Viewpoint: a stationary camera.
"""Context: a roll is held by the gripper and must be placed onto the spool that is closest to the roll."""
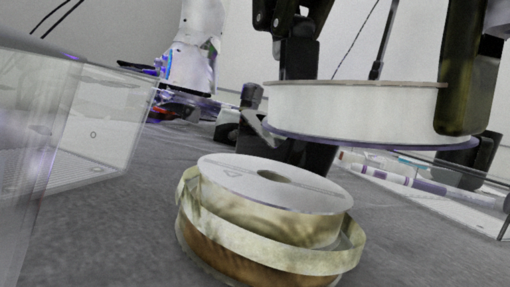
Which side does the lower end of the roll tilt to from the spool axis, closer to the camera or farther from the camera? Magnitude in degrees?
farther, 5 degrees

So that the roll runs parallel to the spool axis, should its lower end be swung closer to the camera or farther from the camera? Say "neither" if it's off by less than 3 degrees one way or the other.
closer

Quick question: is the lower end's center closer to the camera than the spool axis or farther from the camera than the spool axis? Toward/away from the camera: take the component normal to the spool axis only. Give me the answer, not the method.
closer

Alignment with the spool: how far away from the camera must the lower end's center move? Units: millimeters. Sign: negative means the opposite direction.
+12.8

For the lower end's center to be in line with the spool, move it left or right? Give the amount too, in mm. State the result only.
left, 31.1 mm

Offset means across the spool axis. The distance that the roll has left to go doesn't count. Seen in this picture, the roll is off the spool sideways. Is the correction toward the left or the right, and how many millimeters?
Toward the left, 31.1 mm

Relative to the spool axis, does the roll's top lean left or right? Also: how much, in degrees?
left, 10 degrees

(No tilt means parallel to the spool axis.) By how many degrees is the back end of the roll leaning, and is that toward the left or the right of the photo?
10°, toward the left.

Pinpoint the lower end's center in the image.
(355, 130)

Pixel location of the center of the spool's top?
(274, 175)

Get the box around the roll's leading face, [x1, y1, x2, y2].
[262, 120, 477, 152]

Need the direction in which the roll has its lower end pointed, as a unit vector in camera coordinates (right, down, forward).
[-0.04, 0.98, 0.20]

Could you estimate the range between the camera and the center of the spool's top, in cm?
13.9 cm

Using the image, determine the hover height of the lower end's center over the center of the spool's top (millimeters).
33.7 mm

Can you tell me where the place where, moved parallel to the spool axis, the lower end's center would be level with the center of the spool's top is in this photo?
(334, 201)
